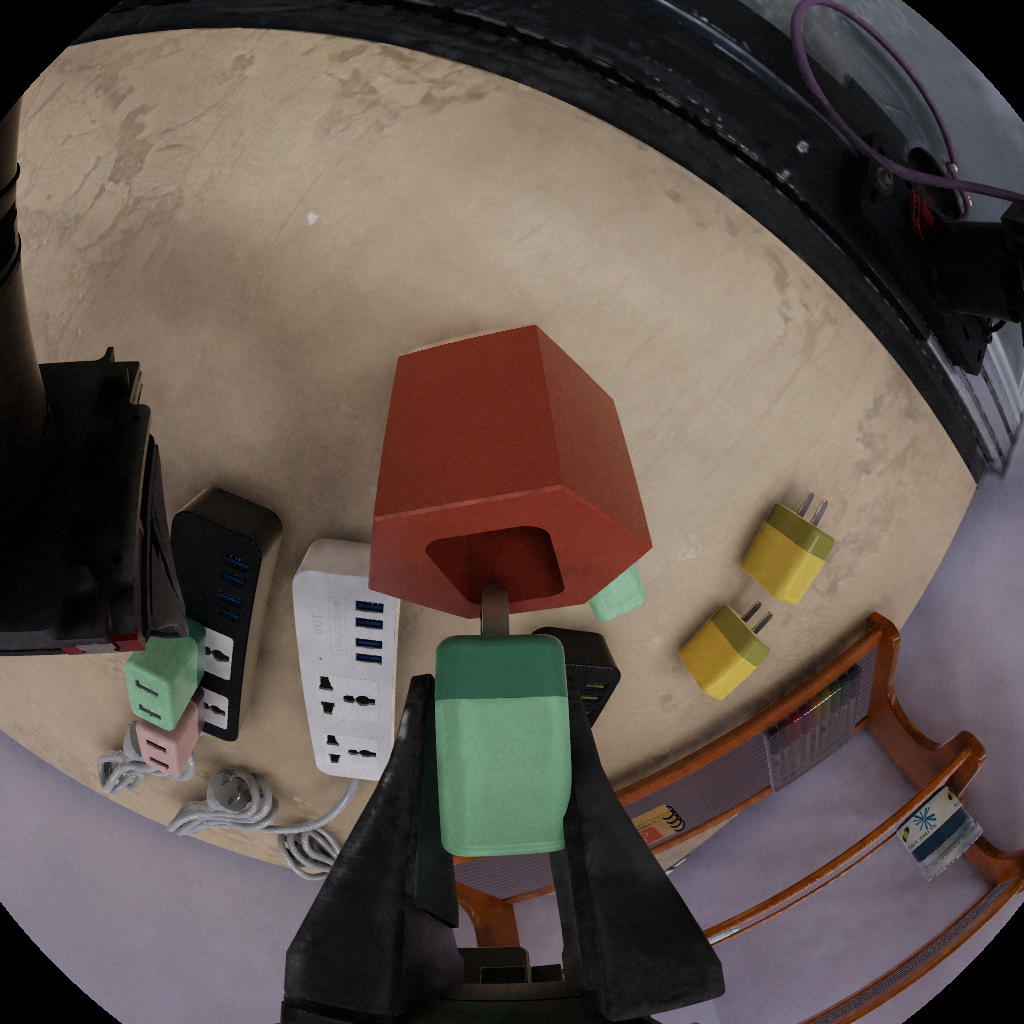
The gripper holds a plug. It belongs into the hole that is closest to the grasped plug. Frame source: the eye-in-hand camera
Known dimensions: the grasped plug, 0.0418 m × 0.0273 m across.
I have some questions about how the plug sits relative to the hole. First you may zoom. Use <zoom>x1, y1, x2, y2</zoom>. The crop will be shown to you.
<zoom>340, 490, 800, 950</zoom>
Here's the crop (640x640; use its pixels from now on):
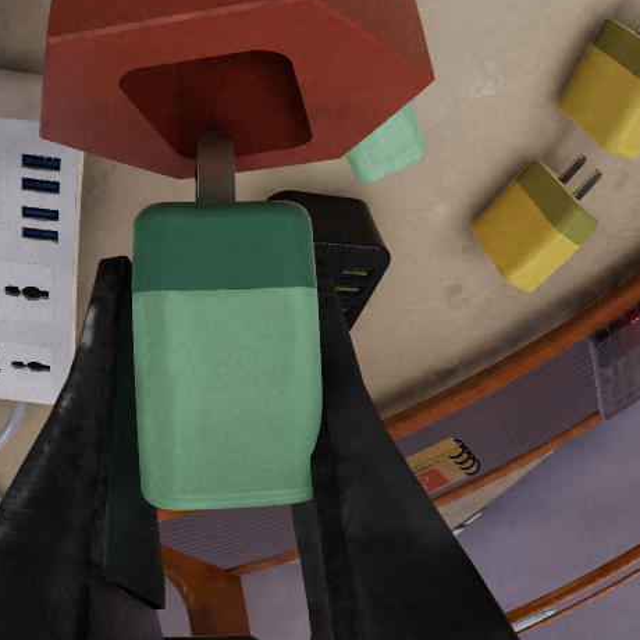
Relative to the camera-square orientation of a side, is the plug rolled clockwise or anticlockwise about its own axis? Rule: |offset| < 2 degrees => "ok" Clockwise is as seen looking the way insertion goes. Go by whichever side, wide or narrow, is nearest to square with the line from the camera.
Clockwise
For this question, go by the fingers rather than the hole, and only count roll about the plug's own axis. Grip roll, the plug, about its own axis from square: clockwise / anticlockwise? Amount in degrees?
Clockwise, 7 degrees
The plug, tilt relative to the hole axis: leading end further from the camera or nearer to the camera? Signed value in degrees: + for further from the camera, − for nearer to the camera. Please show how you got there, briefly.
If it were straight, the plug would be seen about 68° from end-on
It's seen about 69° from end-on
Its back end leans 69 - 68 = 1° further from the camera, so its leading end points nearer to the camera
So: -1
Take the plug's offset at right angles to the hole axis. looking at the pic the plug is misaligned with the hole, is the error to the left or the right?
to the left
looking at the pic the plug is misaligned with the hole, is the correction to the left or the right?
to the right
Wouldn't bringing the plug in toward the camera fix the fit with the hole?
Yes
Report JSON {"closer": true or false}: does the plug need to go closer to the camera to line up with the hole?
{"closer": true}
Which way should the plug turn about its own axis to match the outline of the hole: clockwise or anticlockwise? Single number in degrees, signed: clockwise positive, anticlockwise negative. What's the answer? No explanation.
-18
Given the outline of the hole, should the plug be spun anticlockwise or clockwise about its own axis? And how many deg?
Anticlockwise, 18 degrees
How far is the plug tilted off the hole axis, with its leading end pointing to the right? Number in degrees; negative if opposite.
1
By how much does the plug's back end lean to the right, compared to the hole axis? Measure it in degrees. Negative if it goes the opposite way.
-1
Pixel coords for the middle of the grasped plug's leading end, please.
(212, 144)
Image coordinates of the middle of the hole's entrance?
(226, 115)
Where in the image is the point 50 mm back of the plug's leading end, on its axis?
(222, 420)
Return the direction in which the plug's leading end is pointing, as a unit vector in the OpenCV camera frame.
[-0.05, -0.86, 0.52]
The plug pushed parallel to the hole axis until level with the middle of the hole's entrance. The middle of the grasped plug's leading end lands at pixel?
(211, 129)
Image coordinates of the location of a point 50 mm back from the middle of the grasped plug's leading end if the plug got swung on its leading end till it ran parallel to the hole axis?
(227, 420)
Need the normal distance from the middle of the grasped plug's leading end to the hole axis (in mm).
7.0 mm
